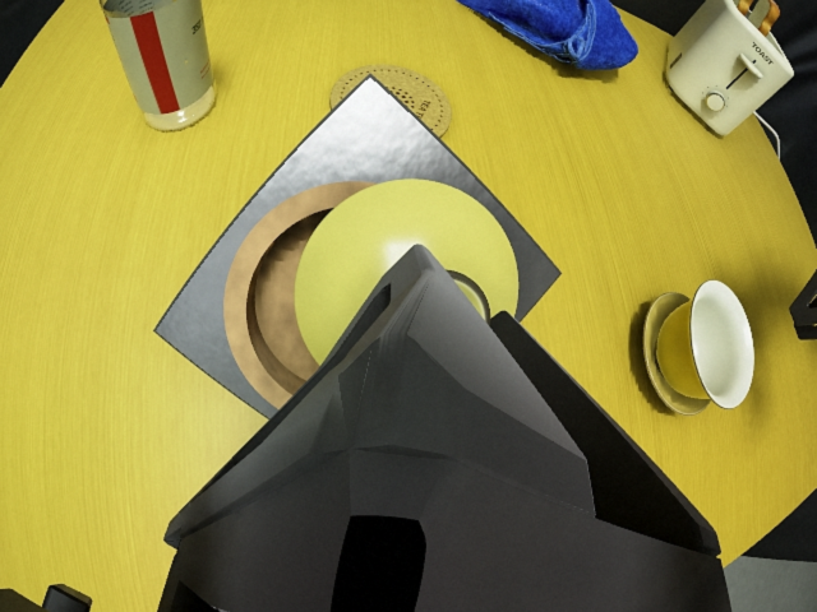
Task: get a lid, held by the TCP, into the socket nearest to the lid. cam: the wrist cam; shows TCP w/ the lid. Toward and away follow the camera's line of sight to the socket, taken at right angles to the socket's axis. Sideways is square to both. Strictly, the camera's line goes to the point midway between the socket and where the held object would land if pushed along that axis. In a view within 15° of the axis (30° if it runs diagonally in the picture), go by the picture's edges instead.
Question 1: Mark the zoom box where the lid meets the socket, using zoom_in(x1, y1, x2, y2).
zoom_in(130, 0, 620, 490)
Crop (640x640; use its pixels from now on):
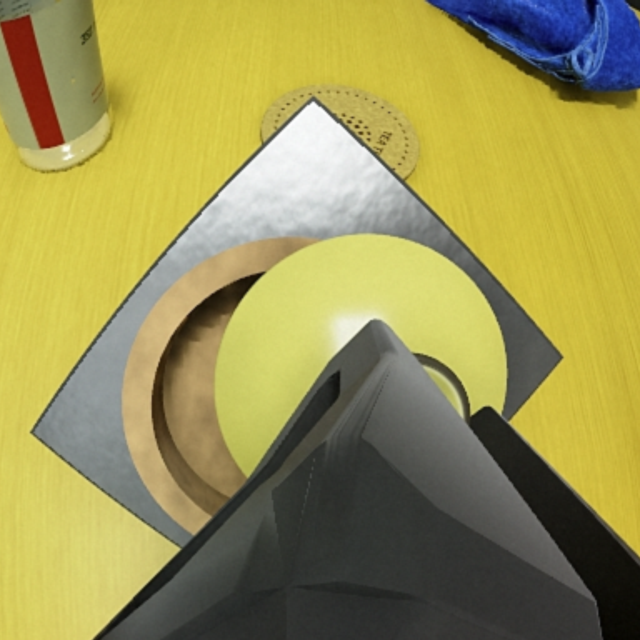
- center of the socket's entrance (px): x=292, y=412
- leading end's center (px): x=367, y=387
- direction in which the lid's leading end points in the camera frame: [-0.21, -0.24, 0.95]
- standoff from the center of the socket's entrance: 0.0126 m
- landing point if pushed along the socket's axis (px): x=357, y=377
